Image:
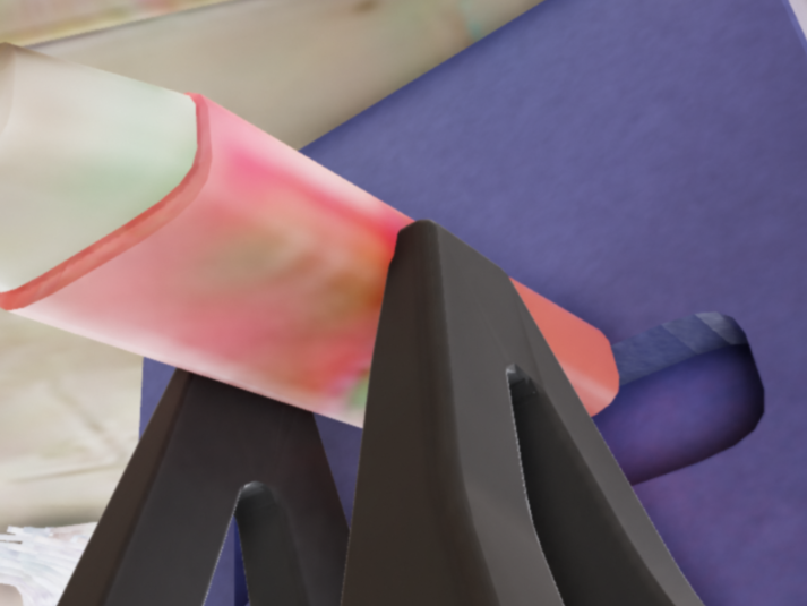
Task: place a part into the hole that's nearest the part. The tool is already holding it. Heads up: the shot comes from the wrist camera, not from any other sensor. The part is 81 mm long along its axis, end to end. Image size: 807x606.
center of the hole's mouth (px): [631, 409]
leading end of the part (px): [524, 395]
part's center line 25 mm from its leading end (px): [406, 342]
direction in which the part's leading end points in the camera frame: [0.59, 0.36, 0.72]
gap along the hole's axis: 3.2 mm
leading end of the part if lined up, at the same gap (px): [618, 400]
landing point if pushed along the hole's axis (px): [538, 403]
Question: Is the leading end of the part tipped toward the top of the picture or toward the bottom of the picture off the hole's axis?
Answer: up
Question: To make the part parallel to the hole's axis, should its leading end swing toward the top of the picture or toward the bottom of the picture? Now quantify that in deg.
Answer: 3° down
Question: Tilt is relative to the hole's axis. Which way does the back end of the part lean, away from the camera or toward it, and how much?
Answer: Toward the camera, 5 degrees.
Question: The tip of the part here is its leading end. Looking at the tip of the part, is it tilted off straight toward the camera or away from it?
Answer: Away
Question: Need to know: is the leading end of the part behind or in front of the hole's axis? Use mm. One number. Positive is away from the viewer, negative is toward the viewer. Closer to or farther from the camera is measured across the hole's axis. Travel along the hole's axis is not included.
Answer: 11.8
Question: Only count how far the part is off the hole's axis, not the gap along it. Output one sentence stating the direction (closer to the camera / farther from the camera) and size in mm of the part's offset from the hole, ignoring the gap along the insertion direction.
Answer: The part is 11.8 mm farther from the camera.
